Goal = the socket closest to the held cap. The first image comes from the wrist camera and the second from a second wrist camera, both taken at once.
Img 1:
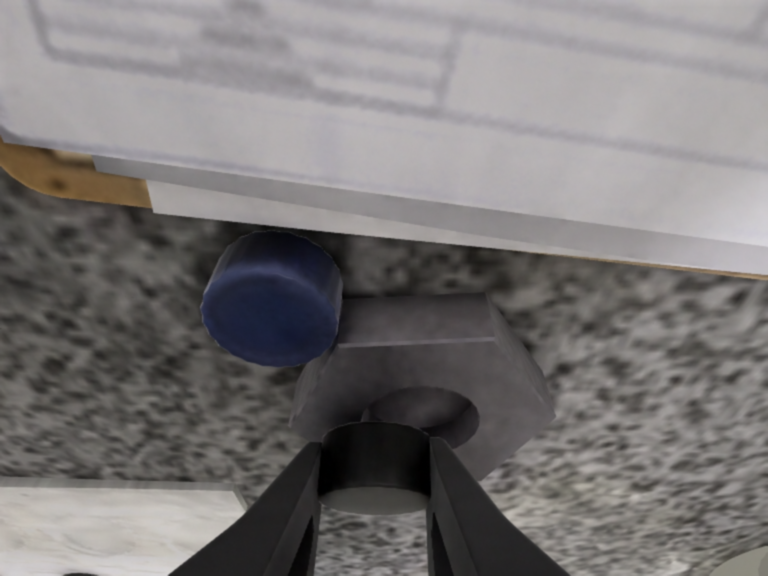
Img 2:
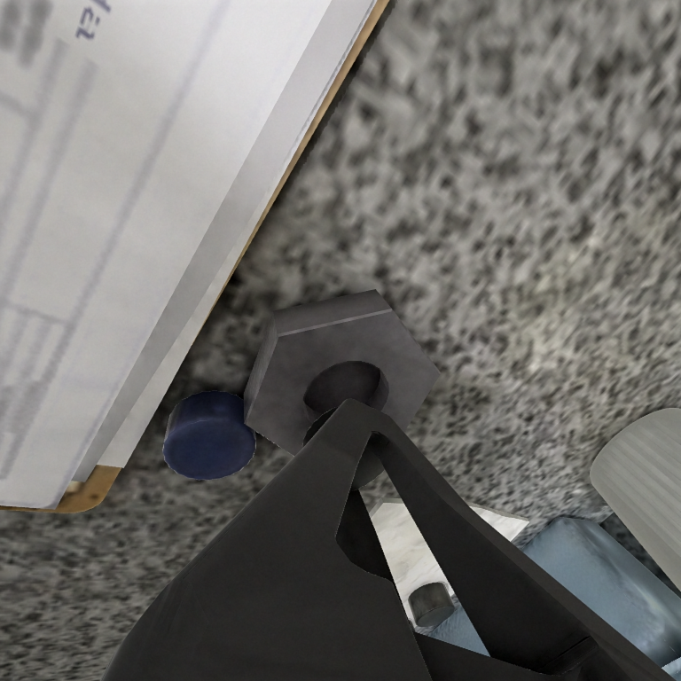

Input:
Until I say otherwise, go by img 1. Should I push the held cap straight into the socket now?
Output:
Not yet. Swing the held cap's rear end 13° closer to the camera, pivoting on its leading end. Move the held cap 10 mm right and 1 mm closer to the camera. Then slide it straight in.
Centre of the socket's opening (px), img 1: [420, 423]
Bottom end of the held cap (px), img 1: [377, 440]
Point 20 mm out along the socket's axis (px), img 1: [424, 510]
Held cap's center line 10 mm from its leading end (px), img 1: [375, 487]
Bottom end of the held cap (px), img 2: [339, 431]
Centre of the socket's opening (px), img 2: [347, 398]
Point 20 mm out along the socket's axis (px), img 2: [367, 450]
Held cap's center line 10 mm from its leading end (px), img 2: [354, 458]
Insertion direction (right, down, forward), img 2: [-0.24, -0.51, 0.83]
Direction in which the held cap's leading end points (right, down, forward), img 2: [-0.42, -0.57, 0.71]
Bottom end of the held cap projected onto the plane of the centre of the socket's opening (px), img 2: [337, 423]
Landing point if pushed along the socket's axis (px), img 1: [377, 427]
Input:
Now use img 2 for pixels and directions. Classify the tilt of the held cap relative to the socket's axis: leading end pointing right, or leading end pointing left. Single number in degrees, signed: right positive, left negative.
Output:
-9
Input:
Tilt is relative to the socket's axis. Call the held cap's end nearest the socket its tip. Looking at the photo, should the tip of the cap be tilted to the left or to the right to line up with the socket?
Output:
To the right.
